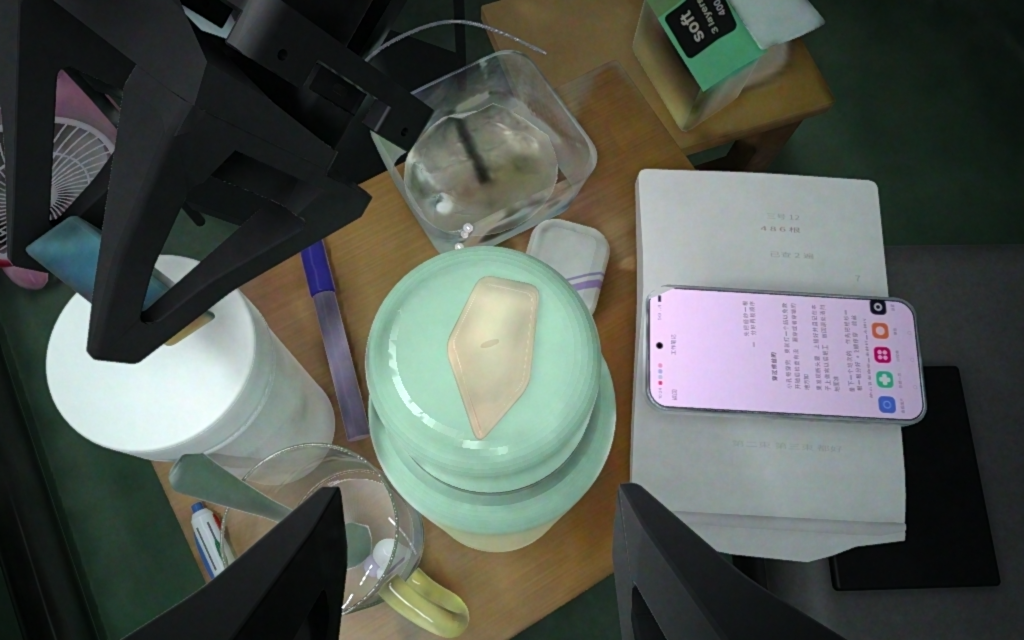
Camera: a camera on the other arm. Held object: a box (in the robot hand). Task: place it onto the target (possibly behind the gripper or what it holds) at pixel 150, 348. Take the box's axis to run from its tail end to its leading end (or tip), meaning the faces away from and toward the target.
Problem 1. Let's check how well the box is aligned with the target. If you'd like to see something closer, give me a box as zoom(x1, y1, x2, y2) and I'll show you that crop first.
zoom(0, 100, 500, 600)
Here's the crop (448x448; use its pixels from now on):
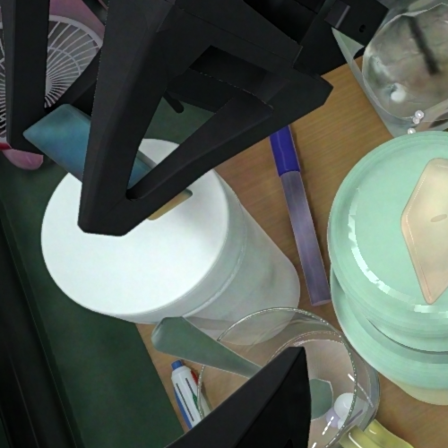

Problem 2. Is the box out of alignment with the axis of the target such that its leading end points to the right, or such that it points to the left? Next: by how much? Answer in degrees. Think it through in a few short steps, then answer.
Leading end at (133, 176)
20 mm back along its center line: (97, 157)
If it were straight, that would be at (107, 157)
The difference has a component of 10.6 px to the left
At about 3.22 px/mm, that's 10.6 / 3.22 = 3.3 mm
Its tail end leans asin(3.3 / 20) = 9° that way, so its leading end points to the right
Answer: right, 9°

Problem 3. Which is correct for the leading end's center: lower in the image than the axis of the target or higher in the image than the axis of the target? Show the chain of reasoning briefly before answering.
Leading end at (133, 176), target at (134, 223)
Gap along the axis ≈ 33.3 mm
Pushed straight on, it lands at (168, 203)
Its miss has a component of 19.6 px toward the top of the picture
Scale that way ≈ 2.51 px/mm
Offset = 19.6 / 2.51 = 7.8 mm
Answer: higher
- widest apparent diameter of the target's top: 194 px
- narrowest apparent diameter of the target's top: 168 px
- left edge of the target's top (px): (41, 222)
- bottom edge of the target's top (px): (121, 315)
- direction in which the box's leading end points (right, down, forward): [0.13, 0.27, 0.95]
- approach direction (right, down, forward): [-0.04, 0.29, 0.96]
